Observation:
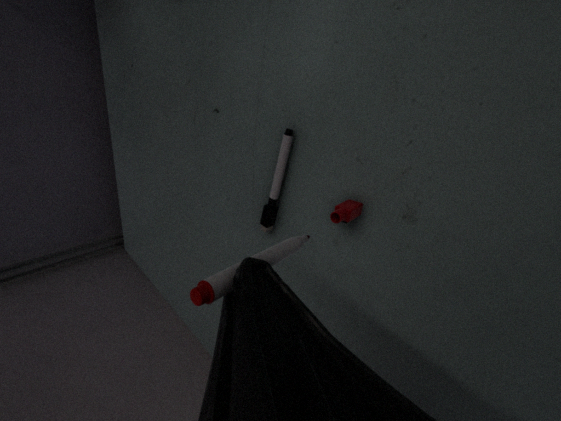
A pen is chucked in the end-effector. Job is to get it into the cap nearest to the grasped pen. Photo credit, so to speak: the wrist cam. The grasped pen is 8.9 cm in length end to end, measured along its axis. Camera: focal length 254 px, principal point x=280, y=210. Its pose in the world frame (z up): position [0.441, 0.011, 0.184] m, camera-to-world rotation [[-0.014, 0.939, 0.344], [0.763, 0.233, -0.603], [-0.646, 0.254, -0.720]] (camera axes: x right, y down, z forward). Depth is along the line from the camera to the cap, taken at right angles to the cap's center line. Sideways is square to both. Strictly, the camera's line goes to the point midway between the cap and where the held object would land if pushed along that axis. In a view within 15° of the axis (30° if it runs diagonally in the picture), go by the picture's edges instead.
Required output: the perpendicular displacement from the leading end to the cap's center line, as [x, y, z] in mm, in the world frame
[-2.0, -1.0, 0.0]

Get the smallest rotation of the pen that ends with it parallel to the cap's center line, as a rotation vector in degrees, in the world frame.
[6, 7, 0]

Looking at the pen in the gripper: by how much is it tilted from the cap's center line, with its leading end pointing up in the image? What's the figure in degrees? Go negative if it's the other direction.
-1

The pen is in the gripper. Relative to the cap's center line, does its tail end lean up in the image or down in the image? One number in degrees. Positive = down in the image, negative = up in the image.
-1

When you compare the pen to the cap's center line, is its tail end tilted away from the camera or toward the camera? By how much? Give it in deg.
9 degrees toward

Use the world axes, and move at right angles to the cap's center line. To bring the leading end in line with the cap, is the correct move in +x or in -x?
-x
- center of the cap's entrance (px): x=335, y=217
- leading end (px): x=308, y=236
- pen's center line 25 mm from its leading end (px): x=288, y=247
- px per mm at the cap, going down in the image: 1.3
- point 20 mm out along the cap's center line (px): x=321, y=225
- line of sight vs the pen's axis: 32 degrees
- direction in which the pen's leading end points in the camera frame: [0.55, -0.17, 0.82]
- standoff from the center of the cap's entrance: 37 mm
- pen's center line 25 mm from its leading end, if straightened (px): x=284, y=250
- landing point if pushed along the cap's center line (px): x=336, y=220
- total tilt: 9 degrees
